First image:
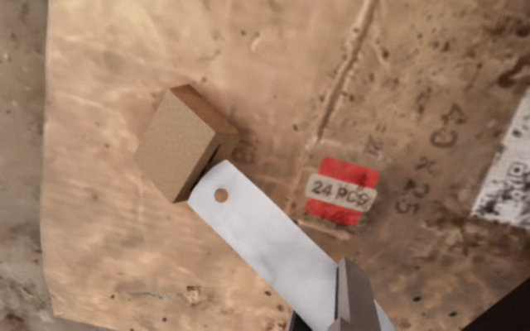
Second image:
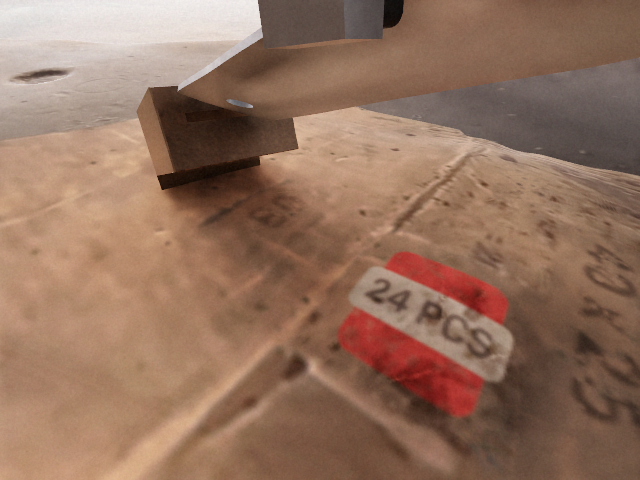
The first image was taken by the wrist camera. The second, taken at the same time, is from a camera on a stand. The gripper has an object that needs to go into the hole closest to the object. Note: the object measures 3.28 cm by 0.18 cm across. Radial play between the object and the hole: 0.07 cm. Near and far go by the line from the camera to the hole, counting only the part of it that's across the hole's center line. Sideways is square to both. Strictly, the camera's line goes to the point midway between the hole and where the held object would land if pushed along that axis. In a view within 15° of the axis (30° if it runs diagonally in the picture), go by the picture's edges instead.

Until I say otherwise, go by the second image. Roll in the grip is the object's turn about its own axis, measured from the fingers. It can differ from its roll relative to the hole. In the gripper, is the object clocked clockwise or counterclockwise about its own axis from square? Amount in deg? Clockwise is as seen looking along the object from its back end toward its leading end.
22 degrees clockwise

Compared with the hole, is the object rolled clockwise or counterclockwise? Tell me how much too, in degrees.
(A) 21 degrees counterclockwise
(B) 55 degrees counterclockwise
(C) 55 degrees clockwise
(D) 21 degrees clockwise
D

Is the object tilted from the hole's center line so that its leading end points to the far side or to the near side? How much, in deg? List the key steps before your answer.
Leading end at (226, 106)
50 mm back along its center line: (297, 82)
If it were straight, that would be at (299, 60)
The difference has a component of 11.5 px to the near side
At about 3.76 px/mm, that's 11.5 / 3.76 = 3.1 mm
Its back end leans asin(3.1 / 50) = 4° that way, so its leading end points to the far side
Final answer: 4 degrees to the far side

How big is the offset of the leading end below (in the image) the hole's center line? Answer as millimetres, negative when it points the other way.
-2.9

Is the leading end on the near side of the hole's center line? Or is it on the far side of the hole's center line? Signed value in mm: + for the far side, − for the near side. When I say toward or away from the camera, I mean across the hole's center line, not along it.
-2.6
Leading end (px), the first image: (203, 176)
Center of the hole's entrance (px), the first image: (205, 168)
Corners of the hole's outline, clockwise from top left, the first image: (218, 144), (222, 144), (192, 190), (189, 191)
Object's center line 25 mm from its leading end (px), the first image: (234, 207)
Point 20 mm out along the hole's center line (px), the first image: (228, 191)
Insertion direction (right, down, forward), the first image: [-0.70, -0.63, 0.33]
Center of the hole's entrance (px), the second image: (234, 112)
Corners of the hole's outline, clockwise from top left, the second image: (184, 112), (274, 103), (276, 112), (187, 122)
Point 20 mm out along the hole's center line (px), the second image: (256, 100)
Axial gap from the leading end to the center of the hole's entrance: 3.2 mm
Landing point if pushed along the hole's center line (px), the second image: (223, 108)
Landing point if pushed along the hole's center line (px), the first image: (200, 173)

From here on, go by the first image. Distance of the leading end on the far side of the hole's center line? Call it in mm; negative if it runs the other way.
0.1
